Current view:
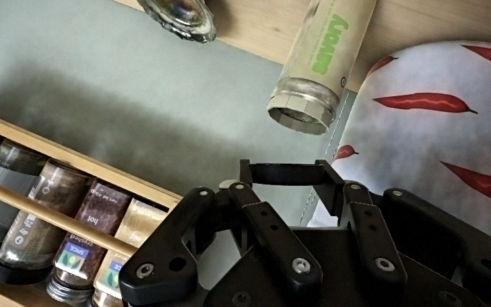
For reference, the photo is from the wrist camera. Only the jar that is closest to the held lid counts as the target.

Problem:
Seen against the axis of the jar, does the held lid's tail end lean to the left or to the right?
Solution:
Right
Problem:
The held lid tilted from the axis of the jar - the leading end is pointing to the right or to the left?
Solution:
Left
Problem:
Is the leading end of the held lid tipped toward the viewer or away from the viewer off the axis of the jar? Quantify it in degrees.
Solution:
Toward, 9°
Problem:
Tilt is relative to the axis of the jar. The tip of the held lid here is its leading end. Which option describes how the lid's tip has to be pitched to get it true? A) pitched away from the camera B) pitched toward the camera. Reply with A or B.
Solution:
A
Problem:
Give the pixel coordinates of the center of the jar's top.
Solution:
(296, 121)
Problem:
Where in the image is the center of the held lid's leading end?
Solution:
(284, 164)
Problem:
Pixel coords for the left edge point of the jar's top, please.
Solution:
(266, 111)
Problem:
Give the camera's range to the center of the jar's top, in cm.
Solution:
16.7 cm
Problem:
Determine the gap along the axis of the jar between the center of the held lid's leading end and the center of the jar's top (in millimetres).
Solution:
29.9 mm
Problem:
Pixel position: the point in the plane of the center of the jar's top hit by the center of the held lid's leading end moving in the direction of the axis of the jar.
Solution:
(300, 124)
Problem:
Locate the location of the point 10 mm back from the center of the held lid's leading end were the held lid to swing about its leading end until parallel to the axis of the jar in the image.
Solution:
(279, 177)
